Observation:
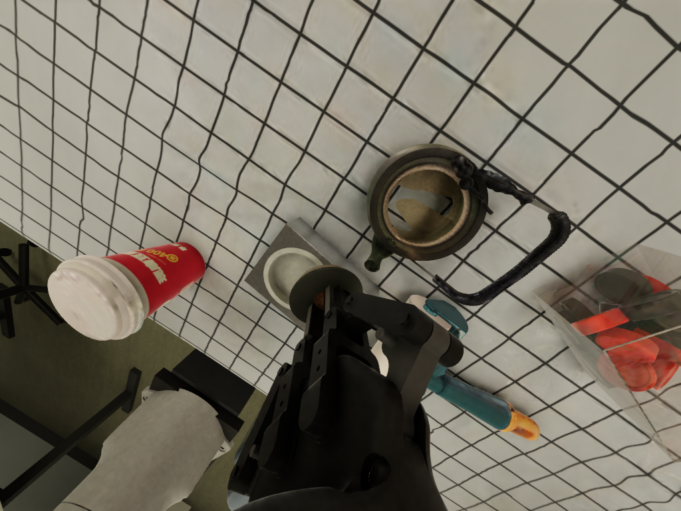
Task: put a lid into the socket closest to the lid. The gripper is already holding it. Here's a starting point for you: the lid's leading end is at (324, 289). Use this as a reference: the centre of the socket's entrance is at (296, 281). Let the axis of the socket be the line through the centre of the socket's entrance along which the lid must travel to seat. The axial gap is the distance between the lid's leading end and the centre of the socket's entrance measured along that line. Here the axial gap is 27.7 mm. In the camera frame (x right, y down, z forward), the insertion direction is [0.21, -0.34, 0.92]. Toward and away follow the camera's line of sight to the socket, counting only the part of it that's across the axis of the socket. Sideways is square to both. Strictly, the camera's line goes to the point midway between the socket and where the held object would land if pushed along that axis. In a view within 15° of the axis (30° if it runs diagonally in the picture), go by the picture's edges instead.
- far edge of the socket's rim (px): (282, 301)
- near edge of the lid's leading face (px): (341, 266)
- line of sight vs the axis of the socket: 35°
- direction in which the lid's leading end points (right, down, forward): [-0.22, -0.50, 0.84]
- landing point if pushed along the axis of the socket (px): (332, 275)
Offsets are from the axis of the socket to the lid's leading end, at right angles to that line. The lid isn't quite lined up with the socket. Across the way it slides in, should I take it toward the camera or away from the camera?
away
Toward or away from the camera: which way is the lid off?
Toward the camera
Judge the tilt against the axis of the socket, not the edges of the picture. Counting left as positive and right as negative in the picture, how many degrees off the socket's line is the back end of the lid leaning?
-26°
